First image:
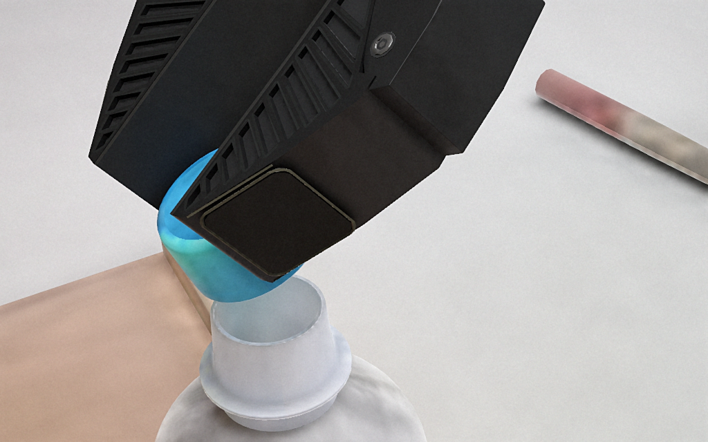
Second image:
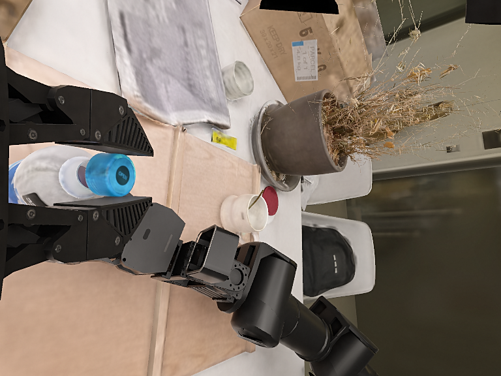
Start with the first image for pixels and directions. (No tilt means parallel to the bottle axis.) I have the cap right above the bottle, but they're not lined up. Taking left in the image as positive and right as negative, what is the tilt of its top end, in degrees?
23°

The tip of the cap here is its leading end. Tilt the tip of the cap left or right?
Left

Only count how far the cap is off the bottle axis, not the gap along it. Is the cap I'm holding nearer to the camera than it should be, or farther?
It's farther than it should be.

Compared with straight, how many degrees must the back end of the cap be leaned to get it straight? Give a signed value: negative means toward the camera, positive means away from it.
+2°
